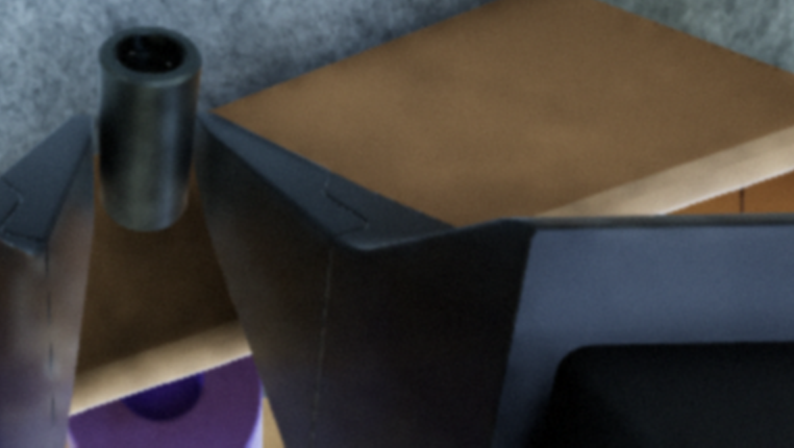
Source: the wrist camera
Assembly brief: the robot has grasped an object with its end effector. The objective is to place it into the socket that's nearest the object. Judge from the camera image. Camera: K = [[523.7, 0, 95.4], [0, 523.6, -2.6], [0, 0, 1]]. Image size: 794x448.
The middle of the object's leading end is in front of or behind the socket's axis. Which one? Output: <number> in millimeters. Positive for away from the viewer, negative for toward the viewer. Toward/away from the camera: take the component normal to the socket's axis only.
-0.3
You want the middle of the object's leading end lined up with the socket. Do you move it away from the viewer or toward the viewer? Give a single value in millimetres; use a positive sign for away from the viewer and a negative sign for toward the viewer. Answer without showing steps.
0.3
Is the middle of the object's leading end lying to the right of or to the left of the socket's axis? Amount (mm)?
0.5 mm right
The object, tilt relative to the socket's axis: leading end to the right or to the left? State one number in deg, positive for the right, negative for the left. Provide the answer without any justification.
-6
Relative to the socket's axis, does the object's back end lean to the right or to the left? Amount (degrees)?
6° right
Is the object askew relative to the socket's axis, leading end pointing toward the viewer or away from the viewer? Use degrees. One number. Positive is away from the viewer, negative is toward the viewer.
9
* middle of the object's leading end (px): (143, 195)
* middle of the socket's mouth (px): (157, 371)
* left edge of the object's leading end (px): (99, 195)
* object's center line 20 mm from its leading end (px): (146, 121)
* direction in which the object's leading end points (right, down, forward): [0.01, 0.88, 0.48]
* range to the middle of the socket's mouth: 15.6 cm
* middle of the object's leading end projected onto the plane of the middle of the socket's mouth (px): (160, 372)
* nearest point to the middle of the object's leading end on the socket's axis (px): (140, 194)
